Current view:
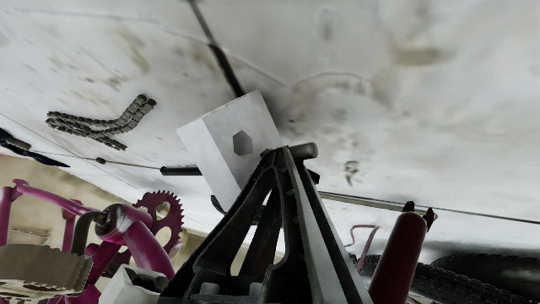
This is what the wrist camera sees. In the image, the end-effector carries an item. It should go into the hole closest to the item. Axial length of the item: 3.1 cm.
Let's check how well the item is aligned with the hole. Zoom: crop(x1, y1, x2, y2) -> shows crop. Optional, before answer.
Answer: crop(200, 110, 320, 230)
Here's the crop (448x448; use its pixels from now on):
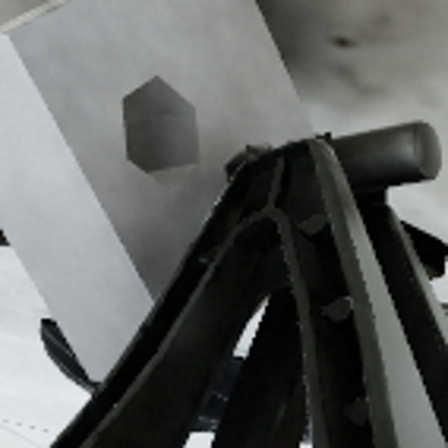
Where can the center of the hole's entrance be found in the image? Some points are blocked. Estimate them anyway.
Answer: (162, 132)
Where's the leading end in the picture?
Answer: (242, 185)
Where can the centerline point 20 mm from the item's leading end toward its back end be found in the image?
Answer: (355, 163)
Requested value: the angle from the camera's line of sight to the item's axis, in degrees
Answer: 54
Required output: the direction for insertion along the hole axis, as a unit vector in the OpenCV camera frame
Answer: [-0.75, 0.14, 0.65]
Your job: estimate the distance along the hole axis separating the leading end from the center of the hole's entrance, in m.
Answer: 0.007
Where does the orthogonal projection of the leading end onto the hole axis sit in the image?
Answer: (194, 124)
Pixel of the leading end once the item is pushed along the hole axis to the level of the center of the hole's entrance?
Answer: (210, 190)
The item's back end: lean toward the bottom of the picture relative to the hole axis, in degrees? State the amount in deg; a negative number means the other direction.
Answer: -1
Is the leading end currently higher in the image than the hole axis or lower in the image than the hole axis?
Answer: lower
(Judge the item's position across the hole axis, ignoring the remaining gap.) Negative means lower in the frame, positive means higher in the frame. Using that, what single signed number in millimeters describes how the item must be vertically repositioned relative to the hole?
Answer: +10 mm
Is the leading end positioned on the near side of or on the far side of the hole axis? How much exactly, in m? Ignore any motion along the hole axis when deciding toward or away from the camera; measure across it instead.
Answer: 0.008 m to the far side
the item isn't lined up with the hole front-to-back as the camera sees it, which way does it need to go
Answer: forward, toward the camera
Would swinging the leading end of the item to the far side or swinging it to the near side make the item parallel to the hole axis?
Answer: far side
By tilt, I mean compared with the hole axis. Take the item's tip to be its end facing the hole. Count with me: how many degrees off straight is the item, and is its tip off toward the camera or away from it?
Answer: 6 degrees, toward the camera.
